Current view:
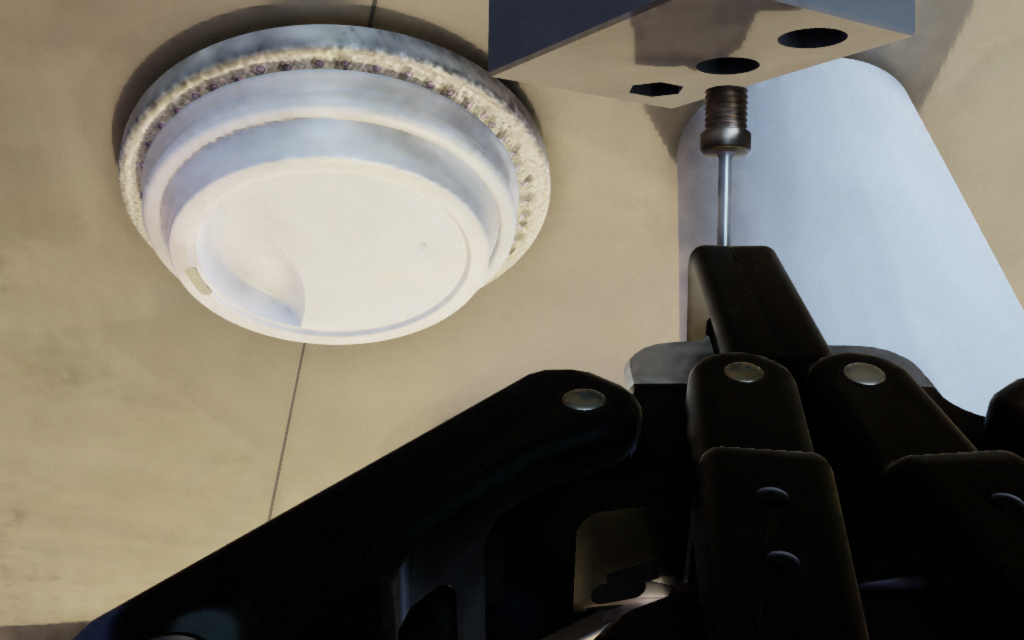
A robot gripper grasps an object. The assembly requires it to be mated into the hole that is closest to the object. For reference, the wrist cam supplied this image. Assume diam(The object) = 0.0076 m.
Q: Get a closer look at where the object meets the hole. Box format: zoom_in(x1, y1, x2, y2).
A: zoom_in(560, 0, 870, 310)
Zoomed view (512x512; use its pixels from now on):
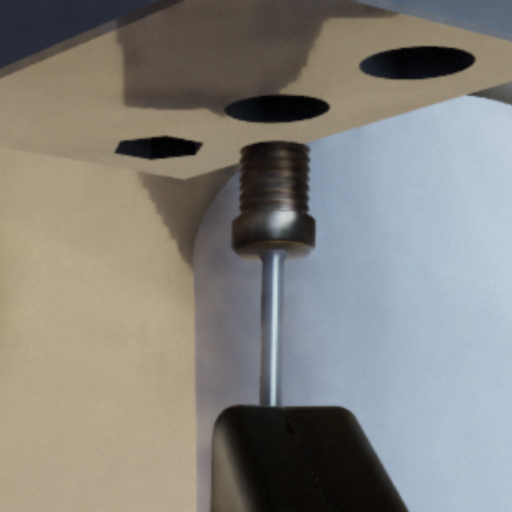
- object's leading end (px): (274, 151)
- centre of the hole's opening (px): (276, 109)
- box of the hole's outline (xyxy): [224, 94, 329, 123]
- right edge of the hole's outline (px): (330, 107)
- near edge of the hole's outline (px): (276, 94)
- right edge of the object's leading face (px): (310, 151)
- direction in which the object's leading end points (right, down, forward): [0.04, -0.99, 0.11]
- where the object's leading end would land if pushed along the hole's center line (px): (275, 109)
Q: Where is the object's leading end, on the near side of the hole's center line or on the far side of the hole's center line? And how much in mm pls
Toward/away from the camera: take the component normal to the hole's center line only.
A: 0 mm
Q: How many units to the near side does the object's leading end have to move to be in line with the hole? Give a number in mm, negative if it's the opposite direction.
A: 0
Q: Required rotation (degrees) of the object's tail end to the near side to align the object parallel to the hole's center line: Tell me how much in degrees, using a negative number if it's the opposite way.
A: -3
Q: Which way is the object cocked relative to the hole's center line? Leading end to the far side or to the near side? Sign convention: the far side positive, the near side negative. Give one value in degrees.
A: 3
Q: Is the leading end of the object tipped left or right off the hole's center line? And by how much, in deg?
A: right, 1°
